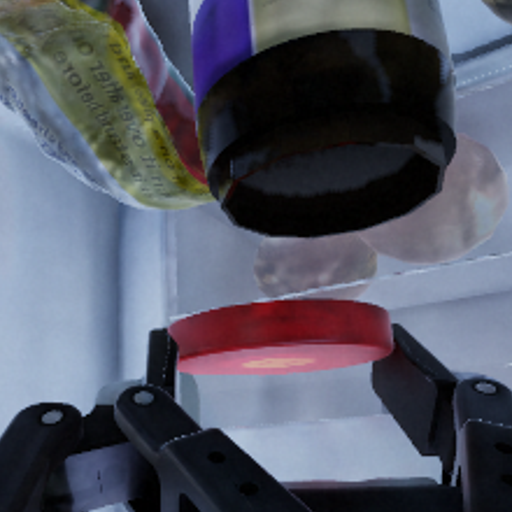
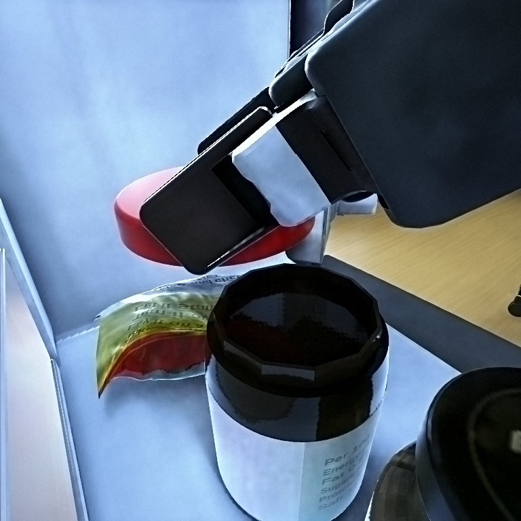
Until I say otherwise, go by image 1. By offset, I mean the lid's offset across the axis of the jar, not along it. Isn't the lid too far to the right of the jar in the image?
No
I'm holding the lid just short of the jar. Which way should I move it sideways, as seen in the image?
Right.
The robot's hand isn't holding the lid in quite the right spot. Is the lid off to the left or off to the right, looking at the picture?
It's off to the left.
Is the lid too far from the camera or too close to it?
Too far from the camera, by 22.3 mm.
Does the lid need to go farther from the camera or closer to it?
Closer to the camera, by 22.3 mm.
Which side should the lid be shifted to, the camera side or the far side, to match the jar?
The camera side, 22.3 mm.
